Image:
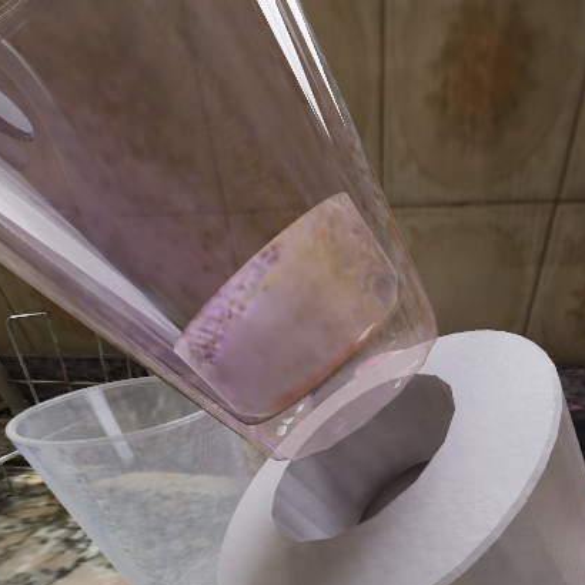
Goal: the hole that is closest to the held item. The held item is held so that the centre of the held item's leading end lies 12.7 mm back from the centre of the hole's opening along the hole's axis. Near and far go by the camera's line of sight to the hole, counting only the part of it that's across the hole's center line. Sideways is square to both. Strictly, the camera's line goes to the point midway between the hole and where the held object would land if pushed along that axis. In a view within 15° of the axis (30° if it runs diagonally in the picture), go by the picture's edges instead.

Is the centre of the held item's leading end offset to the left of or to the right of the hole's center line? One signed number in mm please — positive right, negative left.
8.7
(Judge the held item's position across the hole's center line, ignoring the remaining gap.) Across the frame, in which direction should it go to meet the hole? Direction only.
left
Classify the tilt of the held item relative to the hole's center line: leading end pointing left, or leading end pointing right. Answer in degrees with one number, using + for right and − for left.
1
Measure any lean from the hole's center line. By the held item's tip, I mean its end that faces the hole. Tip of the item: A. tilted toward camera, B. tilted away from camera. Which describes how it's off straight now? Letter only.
A
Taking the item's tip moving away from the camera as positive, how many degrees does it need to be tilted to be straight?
2°
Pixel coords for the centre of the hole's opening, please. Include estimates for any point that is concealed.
[353, 444]
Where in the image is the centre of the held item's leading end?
[351, 389]
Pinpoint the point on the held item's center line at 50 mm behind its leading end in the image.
[168, 164]
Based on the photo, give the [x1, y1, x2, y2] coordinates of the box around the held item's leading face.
[276, 322, 440, 465]
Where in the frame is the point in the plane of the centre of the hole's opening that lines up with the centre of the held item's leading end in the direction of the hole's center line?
[378, 425]
